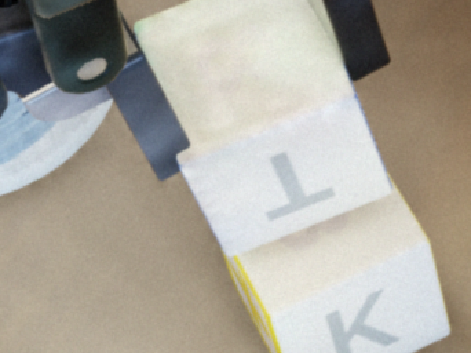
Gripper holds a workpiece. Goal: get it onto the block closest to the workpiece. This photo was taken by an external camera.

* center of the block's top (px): (313, 215)
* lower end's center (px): (285, 156)
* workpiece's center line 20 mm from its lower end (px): (257, 95)
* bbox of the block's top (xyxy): [199, 117, 432, 319]
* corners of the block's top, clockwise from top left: (199, 191), (356, 117), (432, 241), (268, 319)
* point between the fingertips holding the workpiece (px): (249, 76)
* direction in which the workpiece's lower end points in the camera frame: [0.26, 0.53, 0.81]
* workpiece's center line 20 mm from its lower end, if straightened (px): (263, 83)
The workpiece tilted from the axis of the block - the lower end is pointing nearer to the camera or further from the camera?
further
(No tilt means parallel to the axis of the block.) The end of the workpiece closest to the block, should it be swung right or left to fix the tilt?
It should be swung left.
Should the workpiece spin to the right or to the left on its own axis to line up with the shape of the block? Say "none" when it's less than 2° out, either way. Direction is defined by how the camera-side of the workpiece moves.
right
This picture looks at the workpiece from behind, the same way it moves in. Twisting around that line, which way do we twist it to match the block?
Counterclockwise.
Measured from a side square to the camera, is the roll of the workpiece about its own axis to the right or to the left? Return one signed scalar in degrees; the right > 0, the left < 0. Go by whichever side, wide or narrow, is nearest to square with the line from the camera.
-4
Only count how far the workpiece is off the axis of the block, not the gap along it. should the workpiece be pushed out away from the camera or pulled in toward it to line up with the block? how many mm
pulled in toward the camera, 10.7 mm
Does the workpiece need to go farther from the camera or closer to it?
Closer to the camera, by 10.7 mm.
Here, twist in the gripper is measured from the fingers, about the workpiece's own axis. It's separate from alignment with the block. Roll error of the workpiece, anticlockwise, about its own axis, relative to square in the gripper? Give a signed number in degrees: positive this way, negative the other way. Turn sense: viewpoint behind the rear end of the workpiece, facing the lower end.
-8
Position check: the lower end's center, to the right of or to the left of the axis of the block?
left
